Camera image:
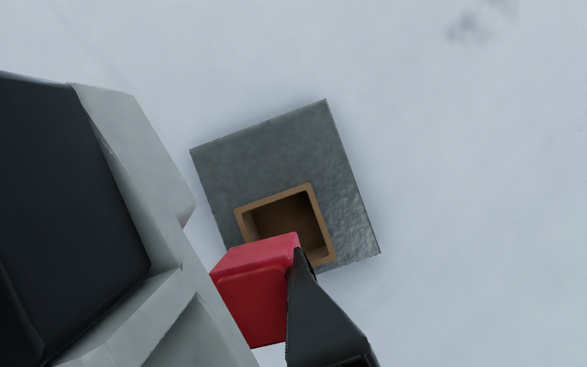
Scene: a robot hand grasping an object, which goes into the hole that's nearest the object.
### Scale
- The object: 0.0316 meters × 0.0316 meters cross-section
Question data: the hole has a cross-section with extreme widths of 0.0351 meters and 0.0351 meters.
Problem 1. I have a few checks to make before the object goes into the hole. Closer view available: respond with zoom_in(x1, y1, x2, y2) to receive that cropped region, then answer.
zoom_in(160, 97, 430, 367)
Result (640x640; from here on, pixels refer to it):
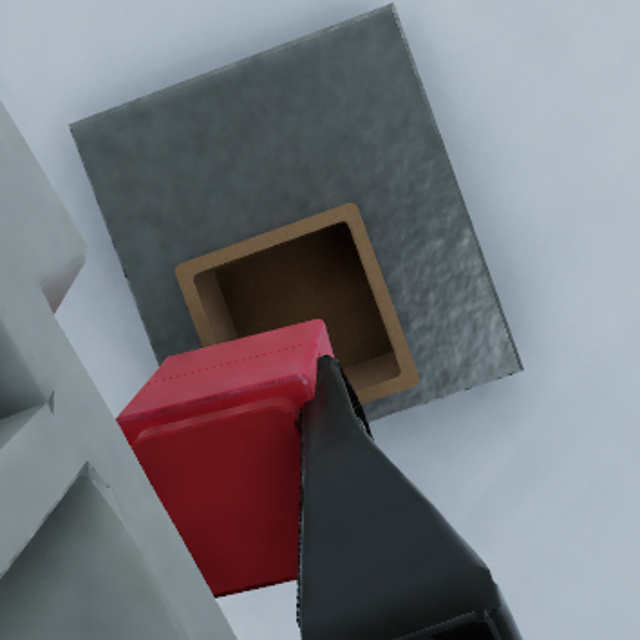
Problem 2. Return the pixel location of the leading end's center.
[265, 416]
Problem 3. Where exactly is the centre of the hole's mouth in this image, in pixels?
[296, 325]
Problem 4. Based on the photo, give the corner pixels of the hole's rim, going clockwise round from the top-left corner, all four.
[191, 275], [346, 219], [402, 375], [248, 428]
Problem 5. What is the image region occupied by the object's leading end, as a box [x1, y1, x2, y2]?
[163, 317, 367, 513]
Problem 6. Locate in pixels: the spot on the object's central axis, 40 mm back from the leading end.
[230, 503]
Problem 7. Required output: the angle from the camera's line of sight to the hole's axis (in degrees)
12 degrees
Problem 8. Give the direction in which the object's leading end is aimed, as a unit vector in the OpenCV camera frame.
[0.08, -0.11, 0.99]
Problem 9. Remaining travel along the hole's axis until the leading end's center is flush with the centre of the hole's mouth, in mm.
Unclear when looking along the axis: about 6 to 28 mm. A side view would settle it.
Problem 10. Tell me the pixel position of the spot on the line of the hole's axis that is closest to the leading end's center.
[287, 349]
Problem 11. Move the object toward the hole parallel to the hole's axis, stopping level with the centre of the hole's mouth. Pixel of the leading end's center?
[276, 384]
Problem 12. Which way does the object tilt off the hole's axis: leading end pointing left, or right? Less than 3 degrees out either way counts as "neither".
neither
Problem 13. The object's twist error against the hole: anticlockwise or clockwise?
The twist error is clockwise.
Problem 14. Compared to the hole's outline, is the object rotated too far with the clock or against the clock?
with
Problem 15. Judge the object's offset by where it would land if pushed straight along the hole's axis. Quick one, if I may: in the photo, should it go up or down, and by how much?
Up, 12.9 mm
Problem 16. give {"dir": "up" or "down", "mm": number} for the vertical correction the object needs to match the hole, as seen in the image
{"dir": "up", "mm": 12.9}
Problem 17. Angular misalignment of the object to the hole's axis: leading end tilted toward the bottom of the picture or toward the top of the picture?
Up
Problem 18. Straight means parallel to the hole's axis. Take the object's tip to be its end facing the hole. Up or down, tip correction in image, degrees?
Down 2°
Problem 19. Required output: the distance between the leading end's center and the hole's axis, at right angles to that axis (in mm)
13.6 mm
